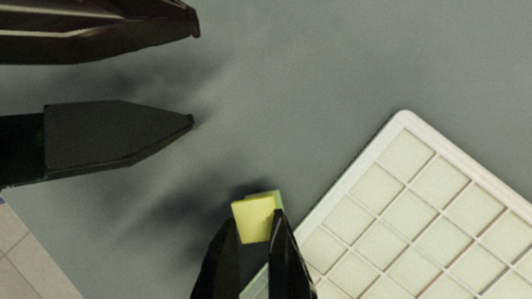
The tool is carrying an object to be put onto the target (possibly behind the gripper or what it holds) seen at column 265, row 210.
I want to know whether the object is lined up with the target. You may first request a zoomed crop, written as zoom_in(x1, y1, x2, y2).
zoom_in(180, 170, 290, 280)
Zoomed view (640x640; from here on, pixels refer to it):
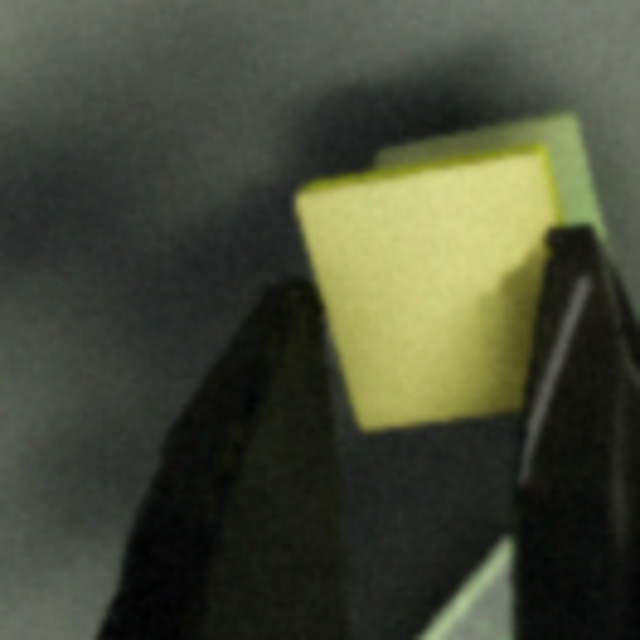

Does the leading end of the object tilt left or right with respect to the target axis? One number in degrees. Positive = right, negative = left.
+4.8

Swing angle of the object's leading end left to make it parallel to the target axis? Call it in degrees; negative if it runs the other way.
+4.8

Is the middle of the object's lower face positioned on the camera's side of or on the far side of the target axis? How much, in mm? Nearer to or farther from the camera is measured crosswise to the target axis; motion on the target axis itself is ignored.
camera's side, 5.9 mm

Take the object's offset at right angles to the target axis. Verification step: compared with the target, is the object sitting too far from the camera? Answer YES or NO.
NO

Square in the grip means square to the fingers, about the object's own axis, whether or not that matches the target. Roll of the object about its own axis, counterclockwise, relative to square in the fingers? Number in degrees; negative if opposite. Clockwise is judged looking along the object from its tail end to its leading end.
-0.1

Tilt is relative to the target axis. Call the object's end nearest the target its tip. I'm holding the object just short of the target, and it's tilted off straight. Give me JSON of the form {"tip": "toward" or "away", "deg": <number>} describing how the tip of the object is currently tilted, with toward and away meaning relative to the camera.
{"tip": "toward", "deg": 5.8}

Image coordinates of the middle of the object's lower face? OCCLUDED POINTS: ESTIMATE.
(453, 282)

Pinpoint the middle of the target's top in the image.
(496, 235)

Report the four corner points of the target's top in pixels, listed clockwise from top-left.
(370, 156), (574, 113), (623, 314), (420, 353)

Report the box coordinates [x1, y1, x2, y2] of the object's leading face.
[302, 140, 607, 415]

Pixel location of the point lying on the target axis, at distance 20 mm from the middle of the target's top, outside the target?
(479, 298)

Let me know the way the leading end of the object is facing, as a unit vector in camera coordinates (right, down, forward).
[0.20, -0.16, 0.97]

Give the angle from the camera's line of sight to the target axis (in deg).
20.9 deg

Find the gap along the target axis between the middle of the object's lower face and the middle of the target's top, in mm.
31.9 mm

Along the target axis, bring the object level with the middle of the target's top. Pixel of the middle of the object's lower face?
(485, 185)
